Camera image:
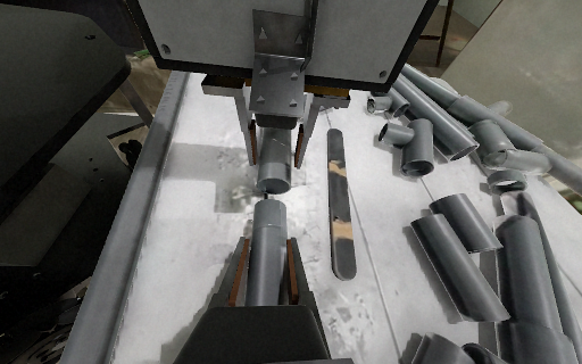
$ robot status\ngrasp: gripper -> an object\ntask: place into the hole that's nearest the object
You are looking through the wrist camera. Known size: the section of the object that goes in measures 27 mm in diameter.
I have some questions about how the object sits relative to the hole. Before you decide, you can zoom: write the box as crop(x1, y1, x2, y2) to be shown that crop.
crop(180, 100, 380, 300)
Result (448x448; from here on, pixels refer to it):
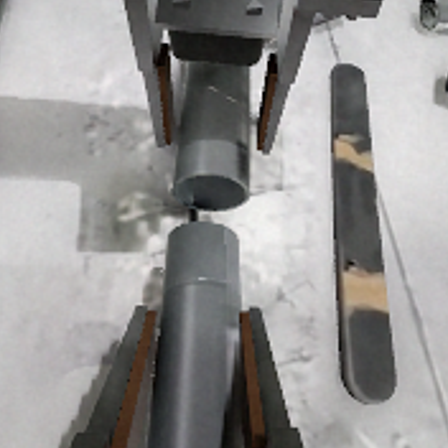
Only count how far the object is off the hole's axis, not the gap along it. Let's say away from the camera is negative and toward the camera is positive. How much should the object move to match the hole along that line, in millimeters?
-5.1 mm
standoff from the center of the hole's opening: 23.8 mm
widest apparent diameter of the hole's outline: 70 px
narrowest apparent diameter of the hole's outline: 34 px
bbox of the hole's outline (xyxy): [176, 174, 246, 208]
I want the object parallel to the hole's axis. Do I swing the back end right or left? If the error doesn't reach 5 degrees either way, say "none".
none
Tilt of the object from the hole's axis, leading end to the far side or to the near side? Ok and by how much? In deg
9 degrees to the far side
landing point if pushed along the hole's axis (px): [207, 186]
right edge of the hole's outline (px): [246, 195]
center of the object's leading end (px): [203, 241]
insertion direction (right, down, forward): [0.01, -0.86, 0.51]
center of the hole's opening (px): [211, 192]
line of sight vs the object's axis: 59 degrees
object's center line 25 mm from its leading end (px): [199, 306]
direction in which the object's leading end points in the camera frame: [-0.03, -0.77, 0.64]
